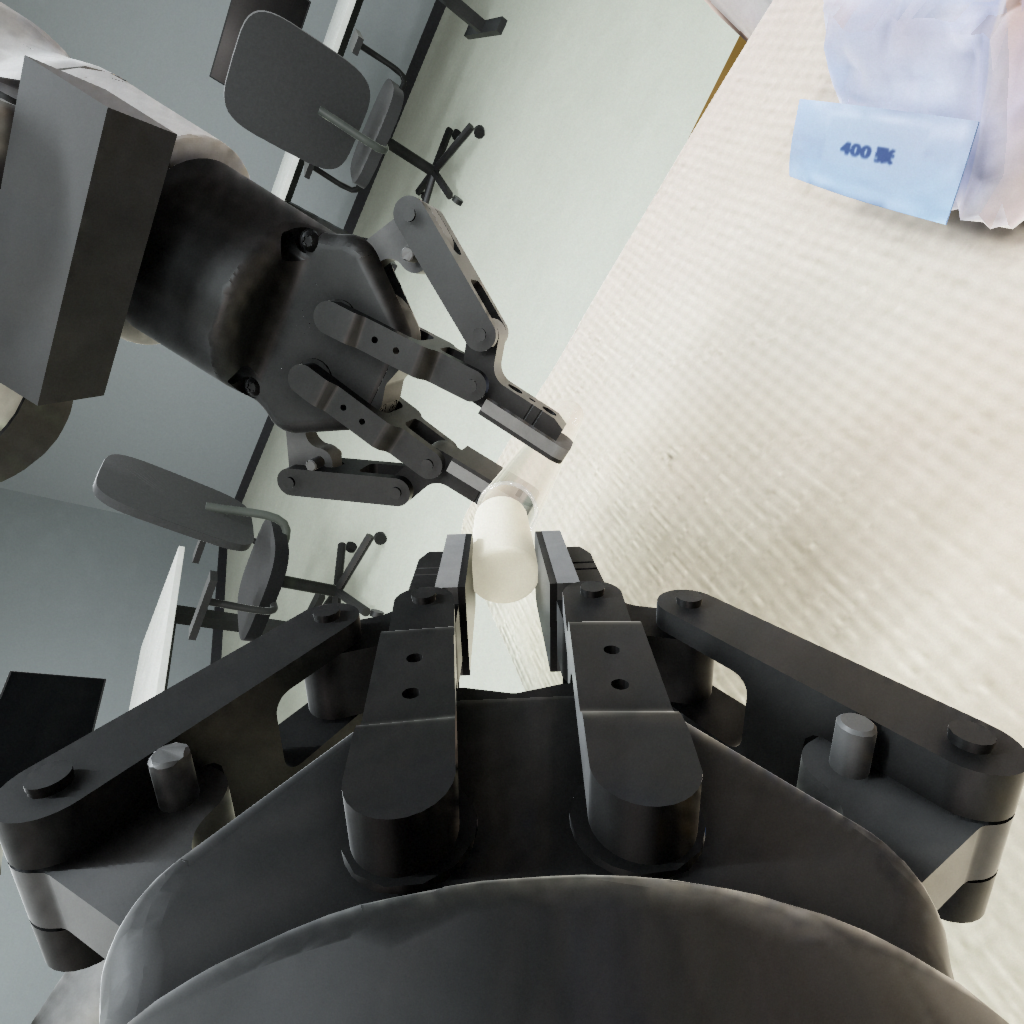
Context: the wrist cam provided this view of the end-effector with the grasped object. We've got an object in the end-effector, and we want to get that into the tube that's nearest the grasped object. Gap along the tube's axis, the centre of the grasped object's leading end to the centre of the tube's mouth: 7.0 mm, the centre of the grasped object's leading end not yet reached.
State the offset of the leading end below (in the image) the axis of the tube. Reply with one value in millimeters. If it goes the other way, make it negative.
-0.6
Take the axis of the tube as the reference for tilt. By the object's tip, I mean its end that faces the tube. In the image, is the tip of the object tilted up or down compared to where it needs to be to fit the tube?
up
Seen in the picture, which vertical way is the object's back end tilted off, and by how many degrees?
Down, 14°
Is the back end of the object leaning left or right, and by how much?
Right, 13°
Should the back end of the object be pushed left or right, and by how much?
Left, 13°
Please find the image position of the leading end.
[501, 517]
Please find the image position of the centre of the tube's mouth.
[507, 511]
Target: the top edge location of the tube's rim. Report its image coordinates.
[507, 485]
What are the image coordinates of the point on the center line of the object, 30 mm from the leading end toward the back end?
[503, 578]
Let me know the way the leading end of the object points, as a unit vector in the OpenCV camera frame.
[-0.04, -0.53, 0.84]
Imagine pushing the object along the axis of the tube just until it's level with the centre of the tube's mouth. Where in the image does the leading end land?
[505, 510]
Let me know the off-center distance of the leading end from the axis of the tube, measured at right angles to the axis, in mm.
0.8 mm
